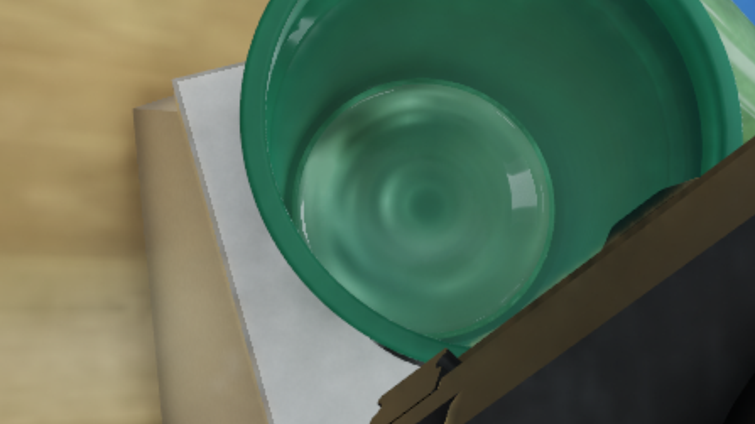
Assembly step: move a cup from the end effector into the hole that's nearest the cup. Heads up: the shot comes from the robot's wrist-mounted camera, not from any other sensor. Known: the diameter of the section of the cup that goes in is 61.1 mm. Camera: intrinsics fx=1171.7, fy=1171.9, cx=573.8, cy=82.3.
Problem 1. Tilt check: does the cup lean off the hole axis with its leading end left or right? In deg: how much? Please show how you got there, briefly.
Leading end at [426, 206]
50 mm back along its center line: [468, 155]
If it were straight, that would be at [471, 163]
The difference has a component of 3.8 px left
At about 5.72 px/mm, that's 3.8 / 5.72 = 0.7 mm
Its tail end leans asin(0.7 / 50) = 1° that way, so its leading end points right
Answer: 1 degree right
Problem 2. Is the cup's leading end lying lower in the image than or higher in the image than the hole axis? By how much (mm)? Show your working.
Leading end at [426, 206], hole at [465, 224]
Gap along the axis ≈ 0.9 mm
Pushed straight in, it lands at [426, 207]
Its miss has a component of 15.5 px up in the image
Scale that way ≈ 4.67 px/mm
Offset = 15.5 / 4.67 = 3.3 mm
Answer: 3.3 mm higher
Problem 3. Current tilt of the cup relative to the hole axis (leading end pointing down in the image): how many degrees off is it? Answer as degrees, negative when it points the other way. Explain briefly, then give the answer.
Leading end at [426, 206]
50 mm back along its center line: [468, 155]
If it were straight, that would be at [471, 163]
The difference has a component of 7.6 px up in the image
At about 5.71 px/mm, that's 7.6 / 5.71 = 1.3 mm
Its tail end leans asin(1.3 / 50) = 1° that way, so its leading end points down in the image
Answer: 1
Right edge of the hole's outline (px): [603, 229]
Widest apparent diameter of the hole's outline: 289 px
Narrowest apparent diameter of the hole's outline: 283 px
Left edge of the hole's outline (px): [317, 218]
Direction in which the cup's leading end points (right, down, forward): [-0.26, 0.27, 0.93]
